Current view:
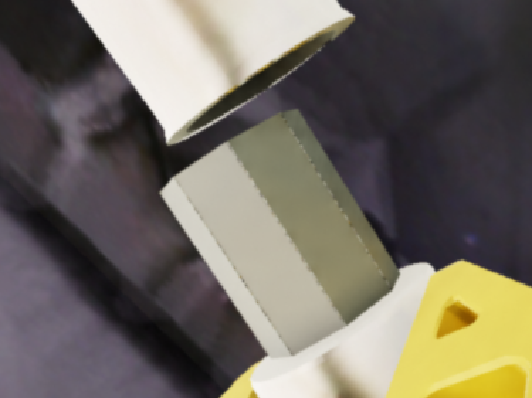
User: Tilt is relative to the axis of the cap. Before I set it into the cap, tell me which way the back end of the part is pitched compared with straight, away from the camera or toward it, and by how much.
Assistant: Toward the camera by 4°

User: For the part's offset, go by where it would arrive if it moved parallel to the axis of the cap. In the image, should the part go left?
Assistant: No

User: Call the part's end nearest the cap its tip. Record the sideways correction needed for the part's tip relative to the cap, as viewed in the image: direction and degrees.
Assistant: Left, 2°

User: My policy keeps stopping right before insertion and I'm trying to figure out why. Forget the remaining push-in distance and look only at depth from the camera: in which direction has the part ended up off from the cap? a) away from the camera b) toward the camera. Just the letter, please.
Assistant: a

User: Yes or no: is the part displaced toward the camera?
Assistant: No
